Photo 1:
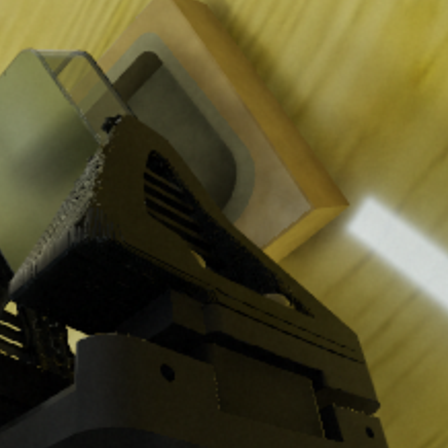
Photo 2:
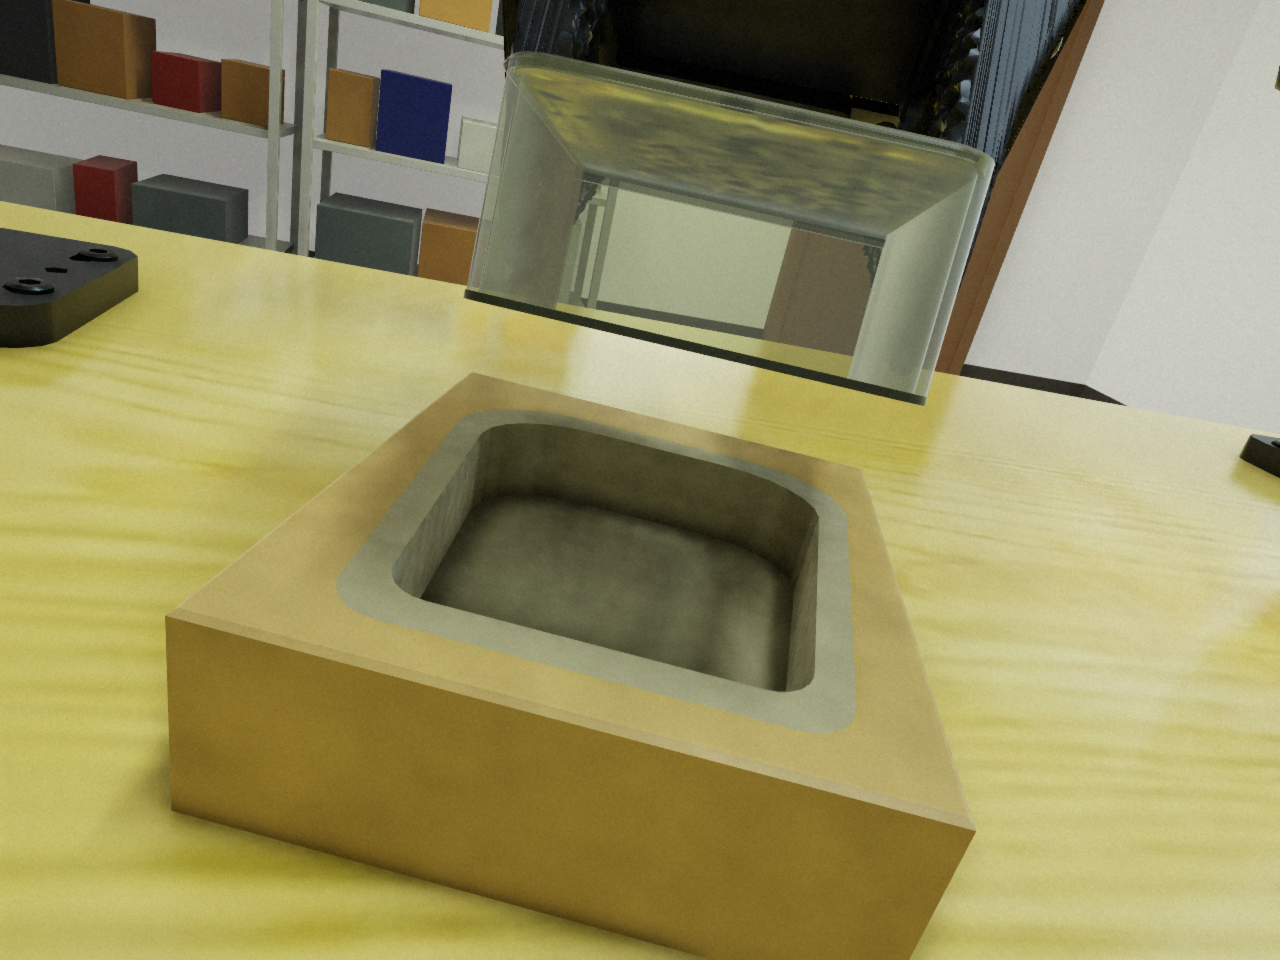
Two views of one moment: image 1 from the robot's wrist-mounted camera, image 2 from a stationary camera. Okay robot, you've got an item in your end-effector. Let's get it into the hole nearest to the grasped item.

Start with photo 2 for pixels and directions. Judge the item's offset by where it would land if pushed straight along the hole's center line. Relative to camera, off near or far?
Far
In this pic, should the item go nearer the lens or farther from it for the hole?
Nearer
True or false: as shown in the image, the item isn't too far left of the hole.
True
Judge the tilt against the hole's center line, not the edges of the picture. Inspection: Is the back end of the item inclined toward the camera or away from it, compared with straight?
The back end is inclined 13.4° away from the camera.
